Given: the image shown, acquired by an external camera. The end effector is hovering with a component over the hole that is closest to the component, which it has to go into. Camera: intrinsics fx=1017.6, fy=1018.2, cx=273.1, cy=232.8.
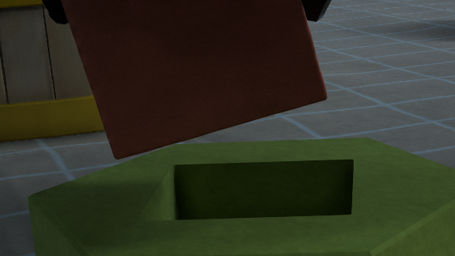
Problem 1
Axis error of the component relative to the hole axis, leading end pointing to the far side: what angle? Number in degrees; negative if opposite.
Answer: -3
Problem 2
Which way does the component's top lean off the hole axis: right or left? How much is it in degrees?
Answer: Left, 13°
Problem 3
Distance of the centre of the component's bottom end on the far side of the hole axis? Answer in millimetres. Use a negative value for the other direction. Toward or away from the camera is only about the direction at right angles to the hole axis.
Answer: -3.9
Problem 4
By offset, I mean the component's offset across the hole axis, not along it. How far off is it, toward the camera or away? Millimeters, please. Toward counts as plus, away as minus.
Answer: +3.9 mm
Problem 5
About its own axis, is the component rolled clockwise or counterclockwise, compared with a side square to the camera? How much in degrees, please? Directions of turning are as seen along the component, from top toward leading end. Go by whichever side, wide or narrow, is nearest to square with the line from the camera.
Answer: Clockwise, 5°
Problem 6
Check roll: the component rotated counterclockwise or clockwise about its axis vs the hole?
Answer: Counterclockwise
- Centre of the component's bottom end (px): (226, 113)
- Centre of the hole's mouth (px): (253, 187)
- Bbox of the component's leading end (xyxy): [114, 72, 329, 162]
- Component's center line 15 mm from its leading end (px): (200, 27)
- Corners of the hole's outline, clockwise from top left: (173, 164), (353, 158), (351, 215), (135, 221)
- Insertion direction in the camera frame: [0.06, 0.95, 0.32]
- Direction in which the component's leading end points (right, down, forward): [0.28, 0.92, 0.27]
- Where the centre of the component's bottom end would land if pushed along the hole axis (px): (232, 194)
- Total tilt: 13°
